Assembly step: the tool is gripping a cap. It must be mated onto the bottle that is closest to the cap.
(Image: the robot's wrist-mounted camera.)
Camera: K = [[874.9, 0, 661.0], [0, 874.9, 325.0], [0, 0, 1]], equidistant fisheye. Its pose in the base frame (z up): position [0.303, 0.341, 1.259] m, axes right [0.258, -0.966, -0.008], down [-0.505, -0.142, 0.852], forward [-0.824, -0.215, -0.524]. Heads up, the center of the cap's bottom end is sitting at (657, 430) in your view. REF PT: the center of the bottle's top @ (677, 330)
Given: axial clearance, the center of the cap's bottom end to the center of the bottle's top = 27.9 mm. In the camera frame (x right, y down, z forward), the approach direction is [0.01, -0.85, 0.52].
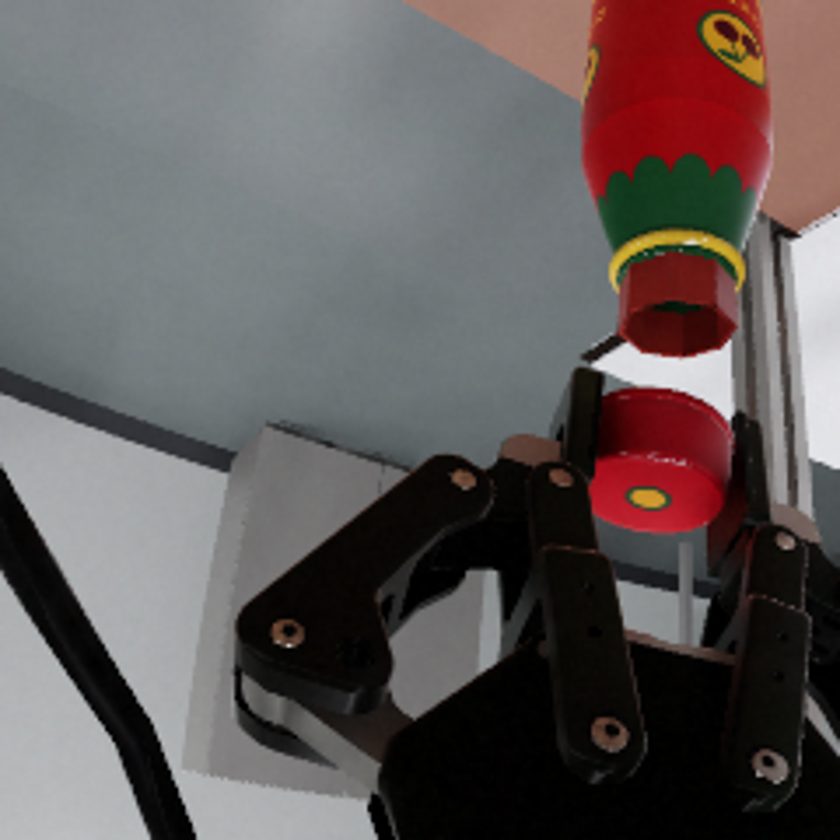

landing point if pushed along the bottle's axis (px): (658, 329)
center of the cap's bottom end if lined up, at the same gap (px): (677, 430)
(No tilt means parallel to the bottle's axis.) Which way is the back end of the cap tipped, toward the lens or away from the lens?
Toward the lens
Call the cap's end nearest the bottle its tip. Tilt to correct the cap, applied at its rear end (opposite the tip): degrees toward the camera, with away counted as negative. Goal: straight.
-10°
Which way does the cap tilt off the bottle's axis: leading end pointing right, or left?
right
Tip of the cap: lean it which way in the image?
Left
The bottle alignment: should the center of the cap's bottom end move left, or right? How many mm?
4.7 mm right
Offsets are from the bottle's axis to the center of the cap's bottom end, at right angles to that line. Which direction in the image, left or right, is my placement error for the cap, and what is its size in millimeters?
Left, 4.7 mm
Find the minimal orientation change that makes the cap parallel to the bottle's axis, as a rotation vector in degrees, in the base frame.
[8, -8, 0]
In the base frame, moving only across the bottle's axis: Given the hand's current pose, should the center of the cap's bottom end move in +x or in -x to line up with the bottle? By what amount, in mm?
1.1 mm +x
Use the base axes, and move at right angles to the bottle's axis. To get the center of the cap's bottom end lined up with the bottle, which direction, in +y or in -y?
-y
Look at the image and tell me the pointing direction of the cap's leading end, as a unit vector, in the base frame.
[-0.14, -0.14, -0.98]
